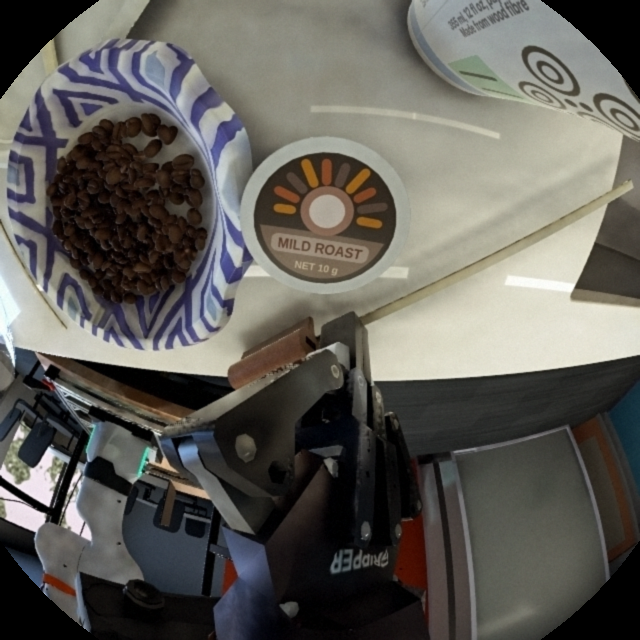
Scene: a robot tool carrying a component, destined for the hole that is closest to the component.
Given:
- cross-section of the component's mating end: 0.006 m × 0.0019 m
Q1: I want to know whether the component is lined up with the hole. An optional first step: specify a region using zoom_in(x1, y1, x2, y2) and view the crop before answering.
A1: zoom_in(250, 290, 350, 390)
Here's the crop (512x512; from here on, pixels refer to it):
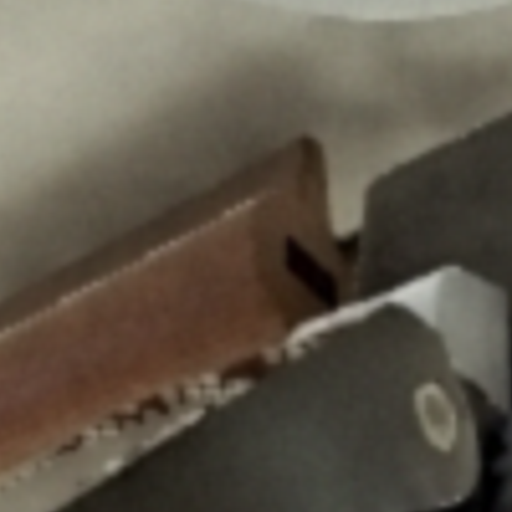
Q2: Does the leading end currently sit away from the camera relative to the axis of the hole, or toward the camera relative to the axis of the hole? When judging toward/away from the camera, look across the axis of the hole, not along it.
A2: away
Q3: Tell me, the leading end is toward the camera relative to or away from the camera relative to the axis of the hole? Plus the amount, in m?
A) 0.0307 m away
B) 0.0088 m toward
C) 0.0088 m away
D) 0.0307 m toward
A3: C
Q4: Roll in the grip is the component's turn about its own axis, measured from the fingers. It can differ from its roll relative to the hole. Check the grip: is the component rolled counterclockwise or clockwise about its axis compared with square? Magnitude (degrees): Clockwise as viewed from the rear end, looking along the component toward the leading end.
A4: Hard to tell from this view: probably between 46° clockwise and 1° clockwise. I'd look again from closer, or from another side.
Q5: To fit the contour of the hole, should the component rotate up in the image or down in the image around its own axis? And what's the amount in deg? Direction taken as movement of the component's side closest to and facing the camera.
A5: Can't tell exactly from this view: somewhere between 19° up and 26° down. I'd look again from closer, or from another side.
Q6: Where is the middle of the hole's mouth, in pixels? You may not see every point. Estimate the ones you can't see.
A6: [311, 273]
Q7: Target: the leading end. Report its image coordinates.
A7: [347, 259]
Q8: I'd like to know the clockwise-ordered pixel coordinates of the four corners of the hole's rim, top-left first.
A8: [286, 232], [337, 280], [336, 314], [283, 266]
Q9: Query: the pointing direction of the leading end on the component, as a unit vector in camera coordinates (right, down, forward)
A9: [-0.81, 0.41, 0.41]
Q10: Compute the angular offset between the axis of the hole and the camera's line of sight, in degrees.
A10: 62°
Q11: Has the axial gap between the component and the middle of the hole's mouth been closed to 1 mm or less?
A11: yes
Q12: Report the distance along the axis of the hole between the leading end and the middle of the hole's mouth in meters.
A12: 0.0002 m
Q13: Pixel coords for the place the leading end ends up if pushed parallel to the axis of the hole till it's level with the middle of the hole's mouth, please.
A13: [345, 260]
